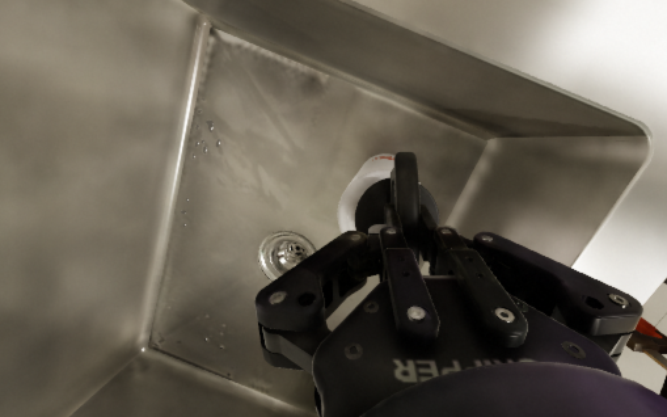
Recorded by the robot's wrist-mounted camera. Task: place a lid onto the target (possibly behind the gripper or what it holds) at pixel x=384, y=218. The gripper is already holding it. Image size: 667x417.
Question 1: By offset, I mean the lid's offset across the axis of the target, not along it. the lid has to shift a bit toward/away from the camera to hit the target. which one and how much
away, 4.8 mm

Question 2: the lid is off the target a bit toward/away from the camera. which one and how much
toward, 4.8 mm

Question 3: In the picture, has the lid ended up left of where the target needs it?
No

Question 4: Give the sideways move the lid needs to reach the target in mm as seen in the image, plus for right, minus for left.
-8.4 mm

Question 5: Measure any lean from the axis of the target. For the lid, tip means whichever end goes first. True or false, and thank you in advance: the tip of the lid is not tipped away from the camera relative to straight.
False

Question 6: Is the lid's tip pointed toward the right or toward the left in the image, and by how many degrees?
Toward the left, 7°

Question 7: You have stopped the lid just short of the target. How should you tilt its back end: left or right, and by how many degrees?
Left, 7°
